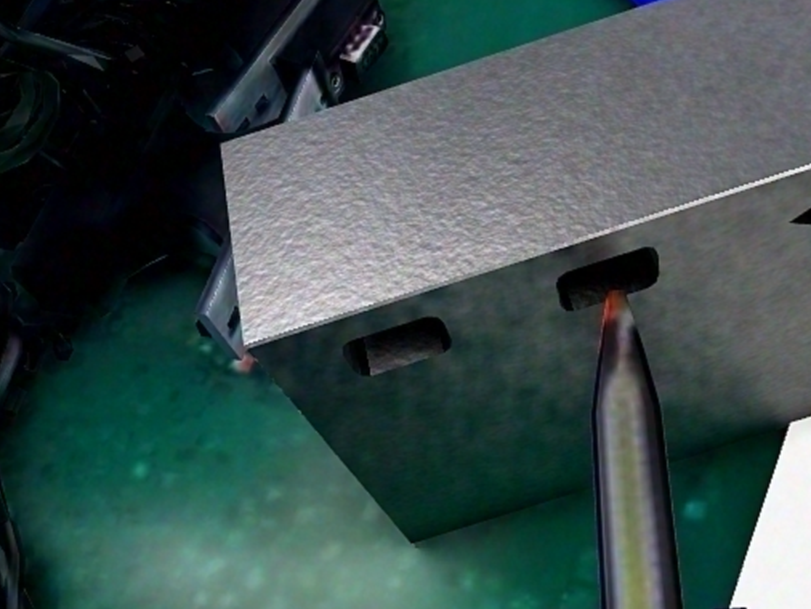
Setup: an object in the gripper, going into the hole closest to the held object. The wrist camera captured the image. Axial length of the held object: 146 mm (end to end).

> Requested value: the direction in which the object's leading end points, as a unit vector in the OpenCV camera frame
[-0.01, -0.88, 0.47]

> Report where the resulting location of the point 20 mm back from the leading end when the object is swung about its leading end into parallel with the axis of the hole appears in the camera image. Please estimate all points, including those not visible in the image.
[660, 405]

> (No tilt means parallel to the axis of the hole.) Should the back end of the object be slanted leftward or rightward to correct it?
It should be slanted rightward.

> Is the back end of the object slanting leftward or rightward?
It slants leftward.

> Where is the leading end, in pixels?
[616, 291]

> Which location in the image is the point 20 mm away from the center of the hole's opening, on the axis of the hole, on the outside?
[651, 391]

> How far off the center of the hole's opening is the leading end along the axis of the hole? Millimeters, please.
2 mm

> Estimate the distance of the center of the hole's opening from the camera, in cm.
13.5 cm

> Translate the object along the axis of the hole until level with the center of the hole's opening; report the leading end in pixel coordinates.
[611, 279]

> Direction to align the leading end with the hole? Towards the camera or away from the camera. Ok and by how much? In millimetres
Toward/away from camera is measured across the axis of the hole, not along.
0 mm

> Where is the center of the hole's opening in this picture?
[608, 280]

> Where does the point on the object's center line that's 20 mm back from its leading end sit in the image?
[626, 413]
